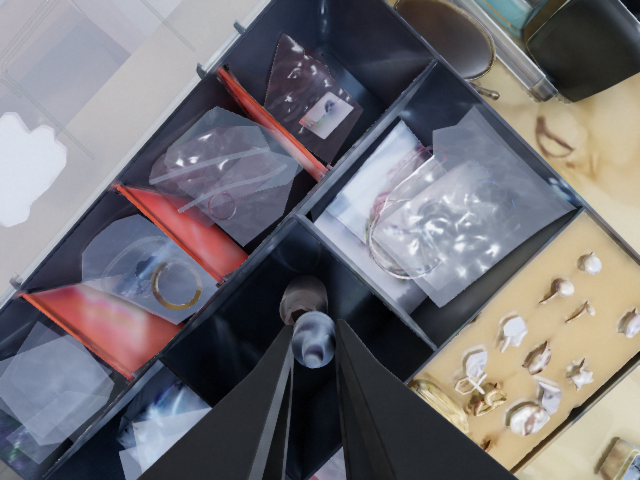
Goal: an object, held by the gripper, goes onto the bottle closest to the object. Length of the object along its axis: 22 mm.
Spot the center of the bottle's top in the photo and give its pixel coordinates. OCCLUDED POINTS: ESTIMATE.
(300, 321)
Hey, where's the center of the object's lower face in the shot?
(315, 332)
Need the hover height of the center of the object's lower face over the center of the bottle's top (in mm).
2 mm
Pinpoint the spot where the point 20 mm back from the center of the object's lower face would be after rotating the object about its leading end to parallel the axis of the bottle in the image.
(312, 357)
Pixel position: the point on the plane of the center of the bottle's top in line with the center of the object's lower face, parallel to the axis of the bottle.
(315, 330)
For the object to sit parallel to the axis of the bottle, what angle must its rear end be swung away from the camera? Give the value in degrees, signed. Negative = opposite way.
0
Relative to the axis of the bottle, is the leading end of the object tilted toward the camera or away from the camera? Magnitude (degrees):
0°
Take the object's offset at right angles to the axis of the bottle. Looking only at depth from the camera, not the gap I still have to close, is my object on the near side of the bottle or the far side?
It's on the far side.
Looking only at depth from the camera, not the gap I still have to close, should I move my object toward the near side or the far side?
Toward the near side.
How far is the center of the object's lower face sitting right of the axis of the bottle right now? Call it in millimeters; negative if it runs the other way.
6
